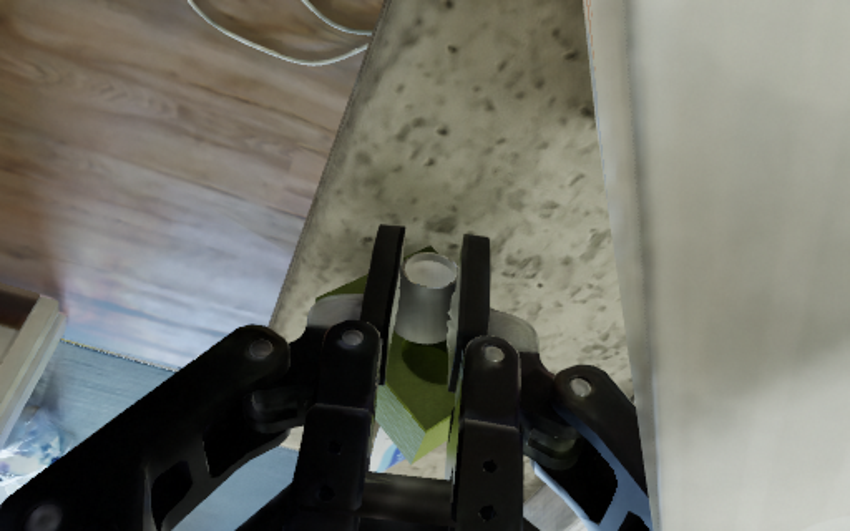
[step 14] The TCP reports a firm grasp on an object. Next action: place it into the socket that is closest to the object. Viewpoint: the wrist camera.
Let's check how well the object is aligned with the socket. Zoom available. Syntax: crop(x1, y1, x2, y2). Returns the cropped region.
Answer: crop(300, 220, 520, 440)
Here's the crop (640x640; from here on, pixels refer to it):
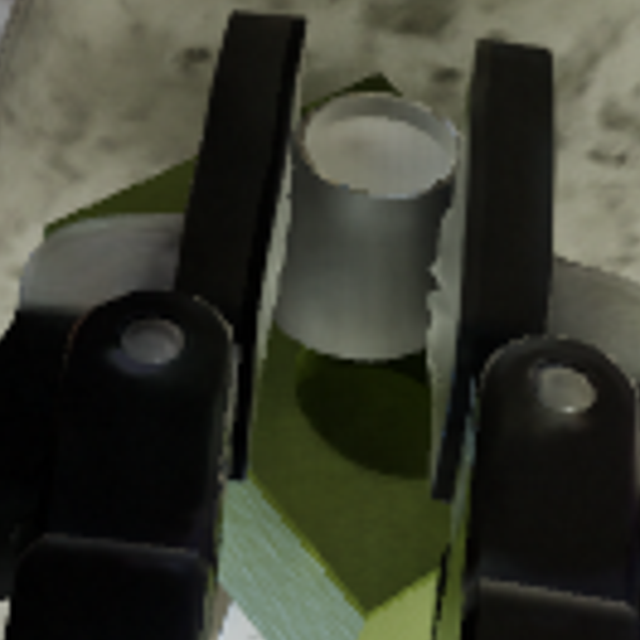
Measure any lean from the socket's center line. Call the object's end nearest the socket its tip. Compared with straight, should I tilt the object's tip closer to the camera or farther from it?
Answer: Farther from the camera.
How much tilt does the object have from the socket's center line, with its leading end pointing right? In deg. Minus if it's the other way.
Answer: 10
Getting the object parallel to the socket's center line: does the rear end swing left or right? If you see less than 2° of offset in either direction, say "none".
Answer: right
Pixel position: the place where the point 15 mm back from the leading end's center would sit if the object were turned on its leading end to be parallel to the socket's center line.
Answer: (397, 193)
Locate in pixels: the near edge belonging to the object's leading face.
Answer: (328, 361)
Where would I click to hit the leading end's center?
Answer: (358, 296)
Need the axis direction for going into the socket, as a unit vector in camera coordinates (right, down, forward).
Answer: [-0.23, 0.65, 0.72]
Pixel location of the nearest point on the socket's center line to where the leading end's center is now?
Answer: (424, 327)
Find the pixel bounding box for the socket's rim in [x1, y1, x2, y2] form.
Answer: [294, 303, 501, 478]
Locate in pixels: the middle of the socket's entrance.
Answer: (398, 388)
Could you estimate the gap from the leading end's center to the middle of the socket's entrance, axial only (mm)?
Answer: 9.9 mm
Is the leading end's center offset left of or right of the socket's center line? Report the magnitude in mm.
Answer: left, 6.7 mm
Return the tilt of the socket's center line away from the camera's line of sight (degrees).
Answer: 37°
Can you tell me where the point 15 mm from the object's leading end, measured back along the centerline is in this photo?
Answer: (374, 170)
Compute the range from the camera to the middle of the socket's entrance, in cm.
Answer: 19.6 cm
